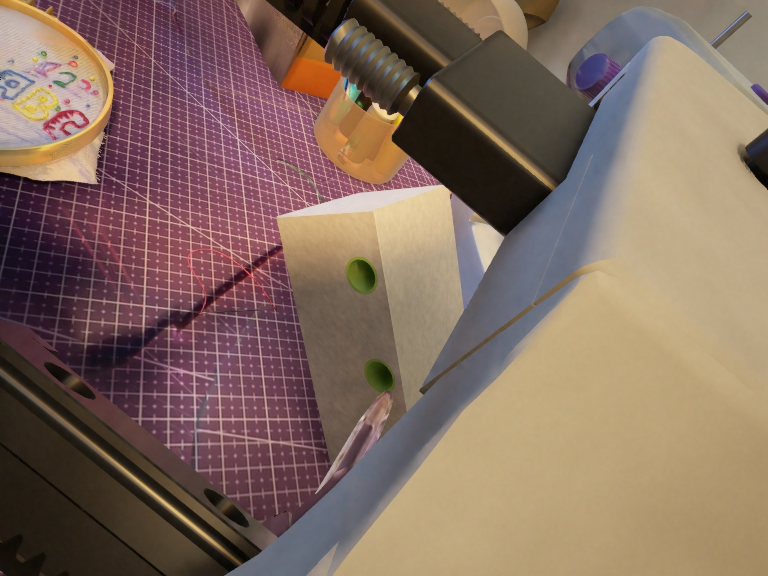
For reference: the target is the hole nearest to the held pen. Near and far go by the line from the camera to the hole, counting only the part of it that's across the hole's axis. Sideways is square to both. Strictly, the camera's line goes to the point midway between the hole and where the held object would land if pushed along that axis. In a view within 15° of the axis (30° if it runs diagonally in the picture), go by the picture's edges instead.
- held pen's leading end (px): (389, 392)
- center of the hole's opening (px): (379, 376)
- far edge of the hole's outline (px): (371, 383)
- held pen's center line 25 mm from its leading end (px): (360, 444)
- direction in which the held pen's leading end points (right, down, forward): [0.37, -0.48, 0.79]
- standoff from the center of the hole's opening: 3 mm
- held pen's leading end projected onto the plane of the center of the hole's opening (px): (394, 388)
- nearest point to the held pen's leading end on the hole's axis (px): (374, 380)
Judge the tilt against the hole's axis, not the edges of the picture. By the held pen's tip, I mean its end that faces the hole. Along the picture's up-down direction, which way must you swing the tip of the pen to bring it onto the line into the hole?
Downward
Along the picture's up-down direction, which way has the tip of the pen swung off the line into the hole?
Upward
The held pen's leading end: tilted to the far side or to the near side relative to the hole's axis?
far side
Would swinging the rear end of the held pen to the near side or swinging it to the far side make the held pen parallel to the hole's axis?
far side
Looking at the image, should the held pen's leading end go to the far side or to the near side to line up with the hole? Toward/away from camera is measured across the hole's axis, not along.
far side
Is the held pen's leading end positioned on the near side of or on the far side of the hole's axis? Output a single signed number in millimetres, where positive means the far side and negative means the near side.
-2
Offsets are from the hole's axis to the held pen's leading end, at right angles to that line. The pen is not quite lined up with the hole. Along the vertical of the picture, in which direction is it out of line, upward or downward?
Downward
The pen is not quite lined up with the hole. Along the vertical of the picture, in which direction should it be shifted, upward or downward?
Upward
